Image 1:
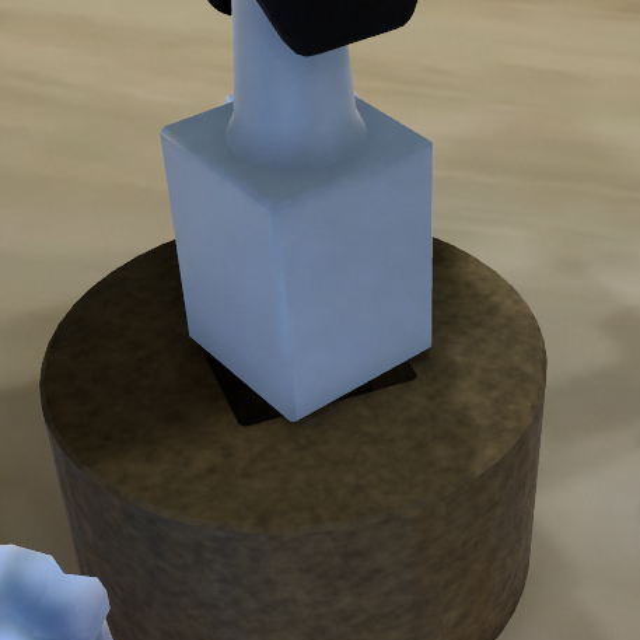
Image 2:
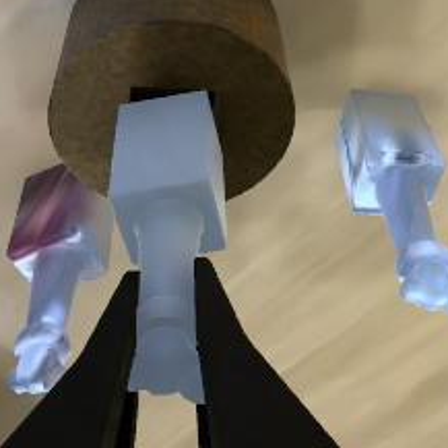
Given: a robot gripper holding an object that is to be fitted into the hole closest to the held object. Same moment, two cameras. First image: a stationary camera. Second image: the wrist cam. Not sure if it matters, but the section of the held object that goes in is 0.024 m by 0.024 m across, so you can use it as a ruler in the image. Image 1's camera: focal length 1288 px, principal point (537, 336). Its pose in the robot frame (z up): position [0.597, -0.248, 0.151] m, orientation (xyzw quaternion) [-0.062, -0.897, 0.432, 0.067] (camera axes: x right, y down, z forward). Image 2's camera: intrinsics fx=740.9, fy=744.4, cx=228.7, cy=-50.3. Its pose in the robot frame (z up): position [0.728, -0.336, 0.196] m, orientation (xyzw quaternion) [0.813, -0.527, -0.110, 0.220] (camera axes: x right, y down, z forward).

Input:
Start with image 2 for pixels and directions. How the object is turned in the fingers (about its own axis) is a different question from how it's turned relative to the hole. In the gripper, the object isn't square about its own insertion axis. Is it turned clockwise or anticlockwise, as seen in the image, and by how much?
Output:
anticlockwise, 12°

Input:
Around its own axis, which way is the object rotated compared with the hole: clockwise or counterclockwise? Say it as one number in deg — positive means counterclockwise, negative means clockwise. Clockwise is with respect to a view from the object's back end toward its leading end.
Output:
+17

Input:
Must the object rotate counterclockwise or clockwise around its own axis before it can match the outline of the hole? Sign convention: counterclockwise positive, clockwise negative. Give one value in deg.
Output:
-17

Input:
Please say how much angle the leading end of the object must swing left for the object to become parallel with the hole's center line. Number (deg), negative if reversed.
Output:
0

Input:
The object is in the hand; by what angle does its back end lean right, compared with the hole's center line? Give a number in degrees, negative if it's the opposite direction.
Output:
0

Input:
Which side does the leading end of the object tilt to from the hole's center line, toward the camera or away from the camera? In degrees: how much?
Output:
Away, 1°

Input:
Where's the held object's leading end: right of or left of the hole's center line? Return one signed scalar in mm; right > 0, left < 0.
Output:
-0.2

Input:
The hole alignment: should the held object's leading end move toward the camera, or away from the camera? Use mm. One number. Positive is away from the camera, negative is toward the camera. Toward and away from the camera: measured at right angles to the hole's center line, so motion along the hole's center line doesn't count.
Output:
-1.5

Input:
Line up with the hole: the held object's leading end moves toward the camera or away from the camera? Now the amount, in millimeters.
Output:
Toward, 1.5 mm
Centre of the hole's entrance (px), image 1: (300, 348)
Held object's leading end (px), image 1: (311, 343)
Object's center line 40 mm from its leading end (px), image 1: (293, 81)
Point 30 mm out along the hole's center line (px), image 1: (288, 158)
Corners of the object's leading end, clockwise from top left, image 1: (187, 337), (327, 270), (434, 348), (292, 427)
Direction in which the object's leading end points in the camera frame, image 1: [-0.06, 0.78, 0.63]
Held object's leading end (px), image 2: (171, 129)
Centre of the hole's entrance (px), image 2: (172, 124)
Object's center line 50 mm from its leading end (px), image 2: (167, 287)
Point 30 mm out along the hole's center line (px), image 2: (171, 209)
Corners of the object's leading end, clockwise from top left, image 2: (118, 103), (206, 88), (222, 154), (139, 169)
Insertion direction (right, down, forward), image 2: [-0.05, -0.47, 0.88]
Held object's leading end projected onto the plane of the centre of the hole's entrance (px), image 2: (171, 128)
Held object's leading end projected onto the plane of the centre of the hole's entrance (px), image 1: (311, 345)
